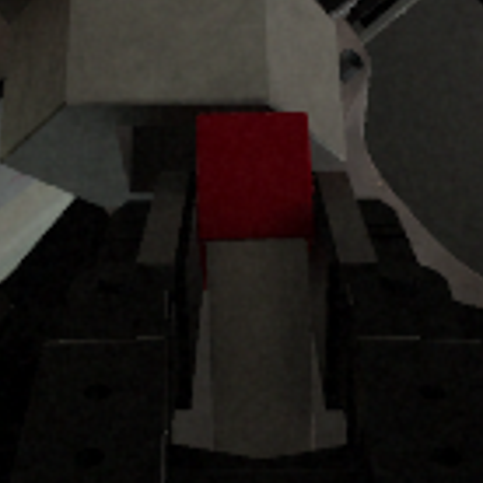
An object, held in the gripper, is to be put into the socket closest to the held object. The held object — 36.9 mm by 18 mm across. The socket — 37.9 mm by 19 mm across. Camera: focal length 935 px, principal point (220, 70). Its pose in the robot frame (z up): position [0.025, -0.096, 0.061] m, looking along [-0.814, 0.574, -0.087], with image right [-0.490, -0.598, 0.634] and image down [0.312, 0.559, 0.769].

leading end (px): (249, 152)
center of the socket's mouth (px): (172, 162)
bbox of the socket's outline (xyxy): [114, 125, 224, 193]
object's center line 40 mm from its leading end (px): (258, 388)
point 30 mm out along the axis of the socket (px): (171, 322)
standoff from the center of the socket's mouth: 3 mm
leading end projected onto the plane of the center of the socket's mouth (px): (249, 136)
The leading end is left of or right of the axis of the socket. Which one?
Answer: right
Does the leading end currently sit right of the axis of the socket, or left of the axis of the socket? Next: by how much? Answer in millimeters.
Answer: right, 14 mm
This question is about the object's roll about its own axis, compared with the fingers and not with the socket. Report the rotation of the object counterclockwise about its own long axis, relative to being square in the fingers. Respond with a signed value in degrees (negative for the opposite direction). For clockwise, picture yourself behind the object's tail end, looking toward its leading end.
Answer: -1.0
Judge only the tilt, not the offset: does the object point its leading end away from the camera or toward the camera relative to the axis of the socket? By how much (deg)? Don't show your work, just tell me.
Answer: away, 0.6°
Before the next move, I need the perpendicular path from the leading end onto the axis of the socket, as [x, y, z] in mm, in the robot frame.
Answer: [-0.8, 18.7, -5.7]
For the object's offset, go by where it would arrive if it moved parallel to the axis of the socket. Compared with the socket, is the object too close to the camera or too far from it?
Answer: Too close
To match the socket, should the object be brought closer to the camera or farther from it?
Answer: Farther
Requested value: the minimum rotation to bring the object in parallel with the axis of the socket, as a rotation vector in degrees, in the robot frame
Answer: [0, 0, 0]
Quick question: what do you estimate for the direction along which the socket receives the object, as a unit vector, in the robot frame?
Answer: [-0.62, -0.25, -0.74]
